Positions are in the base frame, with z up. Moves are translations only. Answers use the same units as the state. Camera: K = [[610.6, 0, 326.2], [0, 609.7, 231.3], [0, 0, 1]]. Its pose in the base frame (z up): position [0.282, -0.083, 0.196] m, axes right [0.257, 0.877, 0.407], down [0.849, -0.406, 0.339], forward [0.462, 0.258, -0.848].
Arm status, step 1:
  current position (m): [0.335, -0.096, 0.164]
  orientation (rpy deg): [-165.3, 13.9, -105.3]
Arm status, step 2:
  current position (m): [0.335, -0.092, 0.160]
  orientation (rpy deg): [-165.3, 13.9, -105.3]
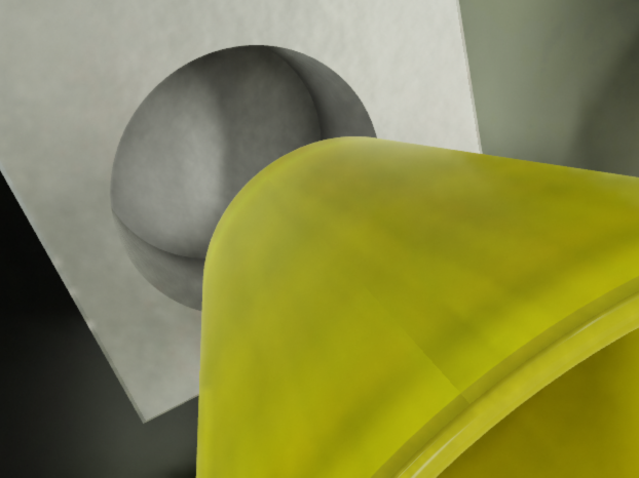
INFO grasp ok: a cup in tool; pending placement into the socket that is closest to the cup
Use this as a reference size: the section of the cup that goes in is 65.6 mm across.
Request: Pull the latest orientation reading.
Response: [-165.3, 13.9, -105.3]

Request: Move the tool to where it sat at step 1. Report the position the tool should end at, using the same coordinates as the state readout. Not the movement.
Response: [0.335, -0.096, 0.164]

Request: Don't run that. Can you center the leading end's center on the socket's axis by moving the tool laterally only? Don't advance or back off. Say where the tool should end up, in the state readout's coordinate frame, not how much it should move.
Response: [0.326, -0.096, 0.160]

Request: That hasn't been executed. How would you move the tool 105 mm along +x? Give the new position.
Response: [0.440, -0.092, 0.160]
